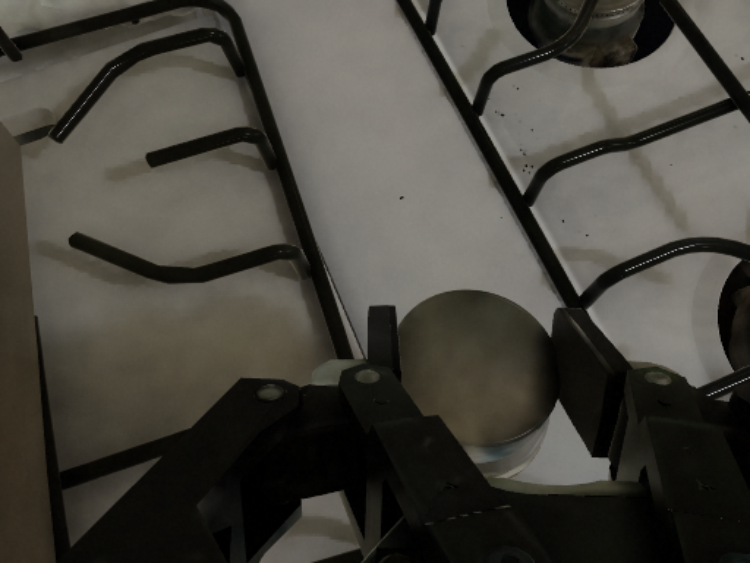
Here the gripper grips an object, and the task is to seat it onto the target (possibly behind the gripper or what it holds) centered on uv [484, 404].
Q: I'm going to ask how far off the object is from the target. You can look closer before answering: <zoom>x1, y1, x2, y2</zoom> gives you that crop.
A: <zoom>350, 293, 620, 563</zoom>
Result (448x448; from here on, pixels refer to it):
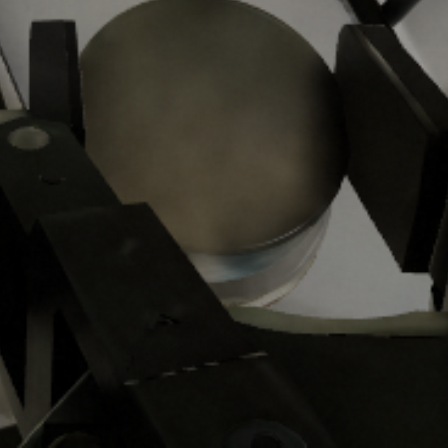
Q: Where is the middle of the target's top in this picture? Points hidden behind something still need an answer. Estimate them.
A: (222, 185)
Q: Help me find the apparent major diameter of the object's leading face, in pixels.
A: 274
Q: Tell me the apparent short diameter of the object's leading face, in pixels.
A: 242
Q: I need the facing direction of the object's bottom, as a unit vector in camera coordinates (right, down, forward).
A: [-0.05, 0.54, 0.84]
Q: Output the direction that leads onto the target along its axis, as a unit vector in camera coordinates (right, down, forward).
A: [0.02, 0.36, 0.93]
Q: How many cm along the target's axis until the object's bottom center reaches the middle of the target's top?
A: Hard to tell from nearly end-on: about 0 to 1.7 cm. A side view would help.
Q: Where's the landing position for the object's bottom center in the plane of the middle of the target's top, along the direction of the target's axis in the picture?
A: (186, 162)
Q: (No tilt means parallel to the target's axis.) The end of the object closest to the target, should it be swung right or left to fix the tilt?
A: It should be swung right.
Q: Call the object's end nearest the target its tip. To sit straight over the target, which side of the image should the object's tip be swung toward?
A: Right
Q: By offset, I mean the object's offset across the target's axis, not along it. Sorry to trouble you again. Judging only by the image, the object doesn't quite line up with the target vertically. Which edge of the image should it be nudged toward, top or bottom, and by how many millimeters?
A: Bottom, 4 mm
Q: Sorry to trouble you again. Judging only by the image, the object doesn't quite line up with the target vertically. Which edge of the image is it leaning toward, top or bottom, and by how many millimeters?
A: Top, 4 mm
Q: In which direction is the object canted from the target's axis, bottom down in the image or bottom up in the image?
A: Down
